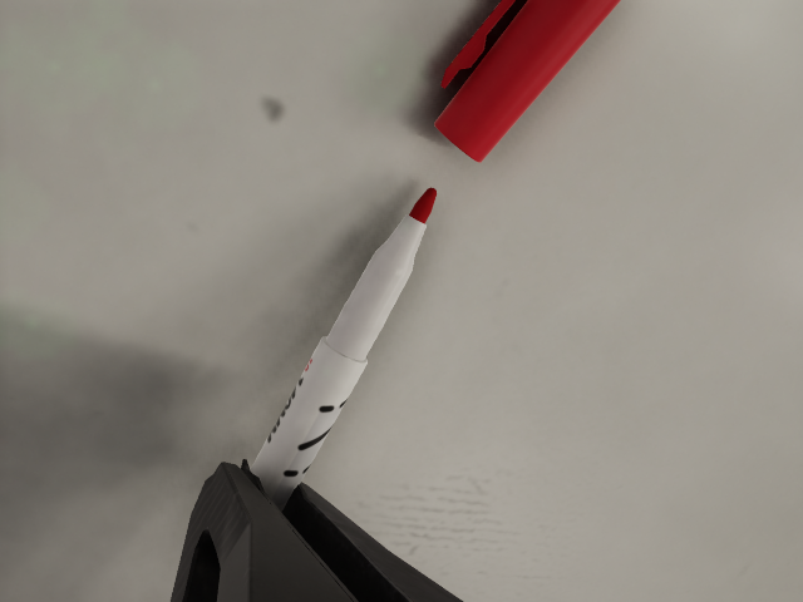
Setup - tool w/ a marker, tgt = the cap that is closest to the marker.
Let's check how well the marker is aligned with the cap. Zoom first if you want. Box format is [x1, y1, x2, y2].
[300, 60, 600, 360]
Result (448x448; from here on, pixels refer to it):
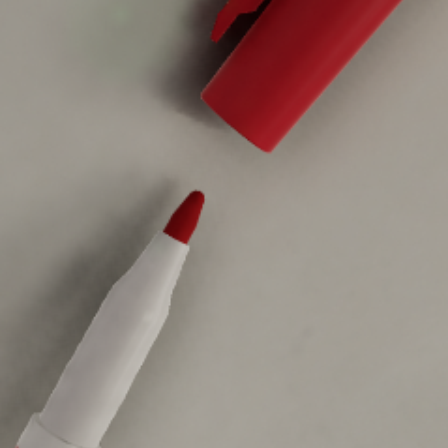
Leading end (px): (200, 191)
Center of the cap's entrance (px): (234, 125)
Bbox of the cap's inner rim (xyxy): [204, 99, 264, 150]
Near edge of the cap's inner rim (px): (232, 127)
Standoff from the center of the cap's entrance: 9 mm
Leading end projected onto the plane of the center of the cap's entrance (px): (247, 133)

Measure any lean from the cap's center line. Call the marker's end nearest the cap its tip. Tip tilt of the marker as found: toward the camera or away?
As found, the tip is tilted 8° away from the camera.

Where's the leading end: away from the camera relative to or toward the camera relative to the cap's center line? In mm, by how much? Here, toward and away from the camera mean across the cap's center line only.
Unclear from this view: somewhere between 6 mm toward and 6 mm away. I'd look again from closer, or from another side.

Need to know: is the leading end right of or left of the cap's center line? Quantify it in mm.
2 mm right

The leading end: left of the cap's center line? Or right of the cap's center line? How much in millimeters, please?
2 mm right

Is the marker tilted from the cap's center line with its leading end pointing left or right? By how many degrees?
11 degrees left
